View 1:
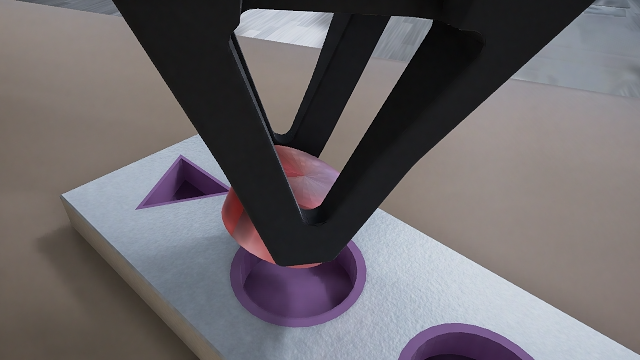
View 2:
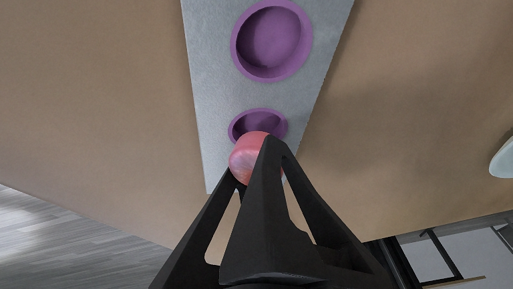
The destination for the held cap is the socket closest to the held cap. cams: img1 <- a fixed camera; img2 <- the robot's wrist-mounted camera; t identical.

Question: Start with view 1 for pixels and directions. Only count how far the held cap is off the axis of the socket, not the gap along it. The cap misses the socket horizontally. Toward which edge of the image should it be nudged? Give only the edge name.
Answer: right
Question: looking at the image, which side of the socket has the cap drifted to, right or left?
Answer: left
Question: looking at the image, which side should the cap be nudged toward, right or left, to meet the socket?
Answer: right
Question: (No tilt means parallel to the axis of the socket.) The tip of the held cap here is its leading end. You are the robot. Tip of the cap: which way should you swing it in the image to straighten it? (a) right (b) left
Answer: a
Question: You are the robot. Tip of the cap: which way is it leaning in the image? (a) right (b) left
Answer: b
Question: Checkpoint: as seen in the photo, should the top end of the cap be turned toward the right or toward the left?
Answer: left
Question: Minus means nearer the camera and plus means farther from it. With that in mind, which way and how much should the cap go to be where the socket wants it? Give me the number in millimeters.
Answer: -4.5 mm
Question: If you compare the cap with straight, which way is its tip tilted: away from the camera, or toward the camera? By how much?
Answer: Toward the camera, 9 degrees
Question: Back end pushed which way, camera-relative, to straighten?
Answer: Toward the camera.
